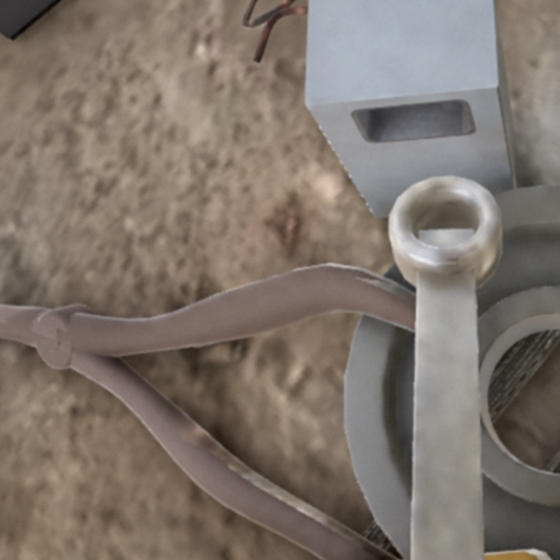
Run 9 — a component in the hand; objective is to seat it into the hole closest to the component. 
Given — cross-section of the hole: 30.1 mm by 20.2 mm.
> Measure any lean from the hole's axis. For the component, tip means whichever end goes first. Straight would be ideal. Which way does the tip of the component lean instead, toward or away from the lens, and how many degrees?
Away from the lens, 17°
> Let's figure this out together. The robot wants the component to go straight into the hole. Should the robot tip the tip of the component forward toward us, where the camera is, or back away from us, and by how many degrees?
Forward toward us, 17 degrees.
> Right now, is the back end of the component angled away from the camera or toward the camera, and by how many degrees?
Toward the camera, 17 degrees
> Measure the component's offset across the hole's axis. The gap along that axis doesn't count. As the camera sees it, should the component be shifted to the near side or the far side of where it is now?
the far side
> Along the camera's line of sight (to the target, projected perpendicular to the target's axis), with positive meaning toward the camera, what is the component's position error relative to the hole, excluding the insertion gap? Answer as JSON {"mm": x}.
{"mm": 7}
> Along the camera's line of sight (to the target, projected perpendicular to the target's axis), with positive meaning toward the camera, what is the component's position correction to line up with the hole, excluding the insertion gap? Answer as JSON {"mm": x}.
{"mm": -7}
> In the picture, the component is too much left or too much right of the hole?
Too much right
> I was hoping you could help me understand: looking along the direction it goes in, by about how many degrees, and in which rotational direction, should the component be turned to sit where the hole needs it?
5° counterclockwise
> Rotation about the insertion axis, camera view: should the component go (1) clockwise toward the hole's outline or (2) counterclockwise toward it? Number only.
2
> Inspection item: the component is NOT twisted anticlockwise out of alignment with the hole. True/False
True
